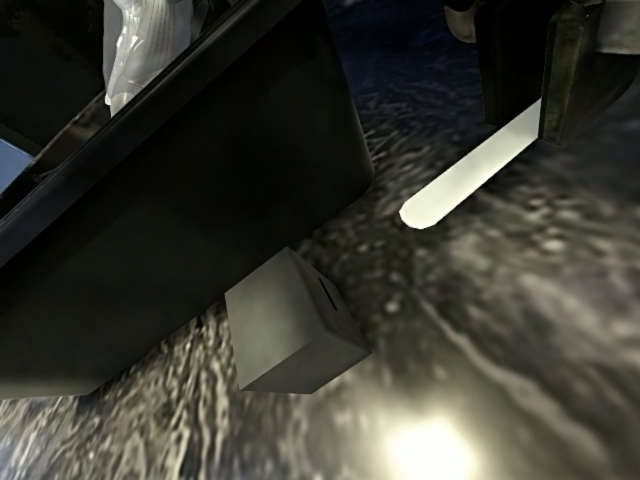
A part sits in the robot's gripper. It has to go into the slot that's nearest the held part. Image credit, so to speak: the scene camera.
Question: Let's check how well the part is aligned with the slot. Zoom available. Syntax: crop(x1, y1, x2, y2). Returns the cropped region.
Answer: crop(240, 20, 620, 400)
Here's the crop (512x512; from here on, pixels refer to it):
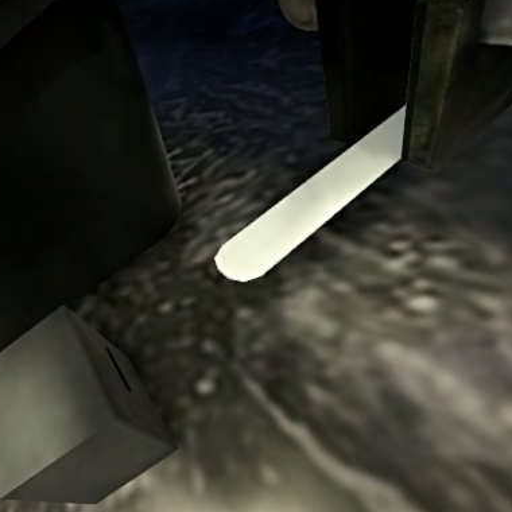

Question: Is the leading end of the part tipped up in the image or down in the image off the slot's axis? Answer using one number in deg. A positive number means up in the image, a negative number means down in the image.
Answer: -4

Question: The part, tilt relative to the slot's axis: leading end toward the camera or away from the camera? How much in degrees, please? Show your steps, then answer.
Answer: Leading end at (224,274)
30 mm back along its center line: (326,188)
If it were straight, that would be at (337,191)
The difference has a component of 5.7 px away from the camera
At about 2.74 px/mm, that's 5.7 / 2.74 = 2.1 mm
Its rear end leans asin(2.1 / 30) = 4° that way, so its leading end points toward the camera
=> toward, 4 deg

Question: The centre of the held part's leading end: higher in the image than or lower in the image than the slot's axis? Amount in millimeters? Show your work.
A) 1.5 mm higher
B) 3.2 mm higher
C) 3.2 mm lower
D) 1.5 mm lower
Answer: Leading end at (224,274), slot at (117,368)
Gap along the axis ≈ 33.0 mm
Pushed straight in, it lands at (109,357)
Its miss has a component of 13.6 px up in the image
Scale that way ≈ 4.23 px/mm
Offset = 13.6 / 4.23 = 3.2 mm
=> B

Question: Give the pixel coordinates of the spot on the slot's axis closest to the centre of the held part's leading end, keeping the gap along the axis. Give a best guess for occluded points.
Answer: (232,285)

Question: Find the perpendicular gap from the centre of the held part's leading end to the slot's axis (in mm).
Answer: 3.2 mm
